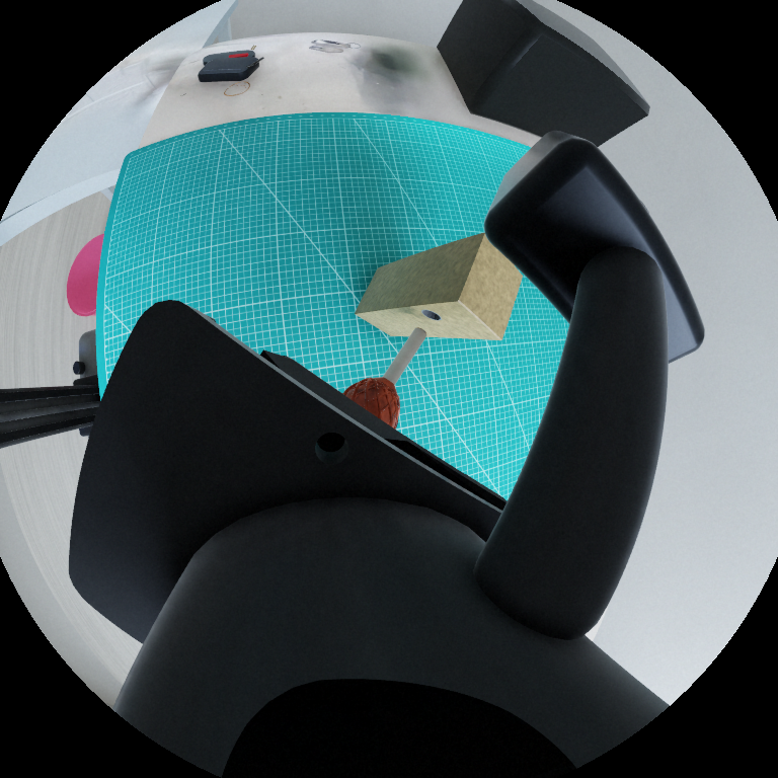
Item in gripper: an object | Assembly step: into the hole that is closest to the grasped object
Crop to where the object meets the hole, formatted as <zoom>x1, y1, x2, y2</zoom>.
<zoom>350, 280, 460, 390</zoom>
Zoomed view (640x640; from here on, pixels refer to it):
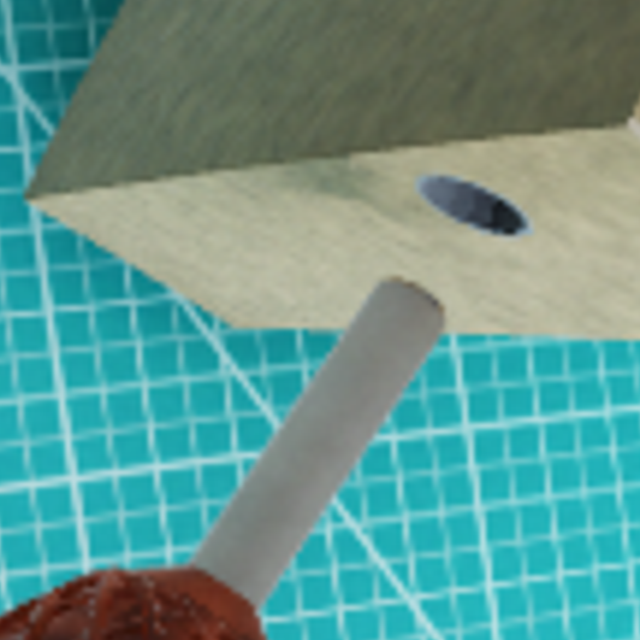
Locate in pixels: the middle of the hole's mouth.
(473, 206)
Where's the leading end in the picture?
(417, 296)
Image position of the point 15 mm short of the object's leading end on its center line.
(316, 446)
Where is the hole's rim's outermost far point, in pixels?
(465, 223)
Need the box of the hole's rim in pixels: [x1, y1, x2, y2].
[420, 176, 525, 234]
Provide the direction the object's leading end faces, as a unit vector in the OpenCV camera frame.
[0.55, -0.83, 0.10]
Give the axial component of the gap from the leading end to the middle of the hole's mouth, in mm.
7.7
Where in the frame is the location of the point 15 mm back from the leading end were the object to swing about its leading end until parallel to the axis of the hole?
(343, 462)
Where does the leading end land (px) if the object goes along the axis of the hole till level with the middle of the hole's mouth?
(453, 215)
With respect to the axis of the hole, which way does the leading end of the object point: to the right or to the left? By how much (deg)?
9 deg right
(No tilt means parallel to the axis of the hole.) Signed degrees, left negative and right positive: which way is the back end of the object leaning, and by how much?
-9°
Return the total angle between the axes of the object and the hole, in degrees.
9
